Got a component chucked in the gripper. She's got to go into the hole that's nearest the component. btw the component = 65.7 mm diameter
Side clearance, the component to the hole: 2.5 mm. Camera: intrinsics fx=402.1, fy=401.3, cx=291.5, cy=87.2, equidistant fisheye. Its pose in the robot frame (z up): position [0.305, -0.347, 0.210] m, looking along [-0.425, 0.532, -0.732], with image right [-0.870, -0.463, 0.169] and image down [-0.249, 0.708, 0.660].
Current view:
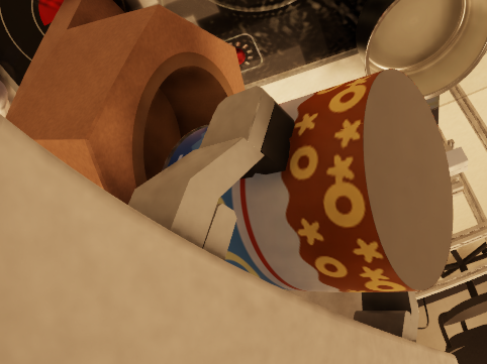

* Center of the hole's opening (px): (199, 151)
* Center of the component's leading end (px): (226, 204)
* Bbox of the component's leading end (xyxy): [156, 124, 280, 286]
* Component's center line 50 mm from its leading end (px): (332, 191)
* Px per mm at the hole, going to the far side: 1.3
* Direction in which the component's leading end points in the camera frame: [-0.77, 0.27, 0.57]
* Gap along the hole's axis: 12 mm
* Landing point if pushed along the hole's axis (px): (201, 203)
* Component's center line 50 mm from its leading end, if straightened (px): (351, 207)

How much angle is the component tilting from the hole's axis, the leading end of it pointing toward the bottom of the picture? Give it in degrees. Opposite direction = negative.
7

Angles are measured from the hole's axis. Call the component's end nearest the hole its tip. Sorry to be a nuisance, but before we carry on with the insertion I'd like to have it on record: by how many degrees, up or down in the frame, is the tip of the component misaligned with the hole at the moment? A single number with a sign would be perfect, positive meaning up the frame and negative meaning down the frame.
-7°

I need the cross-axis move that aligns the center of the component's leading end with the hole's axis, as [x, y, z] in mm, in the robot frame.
[4.2, -12.9, -17.0]

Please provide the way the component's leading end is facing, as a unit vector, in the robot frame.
[0.36, 0.85, -0.37]

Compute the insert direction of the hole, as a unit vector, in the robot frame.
[0.65, 0.68, -0.35]

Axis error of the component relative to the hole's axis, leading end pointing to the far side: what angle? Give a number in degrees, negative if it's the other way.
18

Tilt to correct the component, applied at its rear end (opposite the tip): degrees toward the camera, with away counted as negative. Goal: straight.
-18°
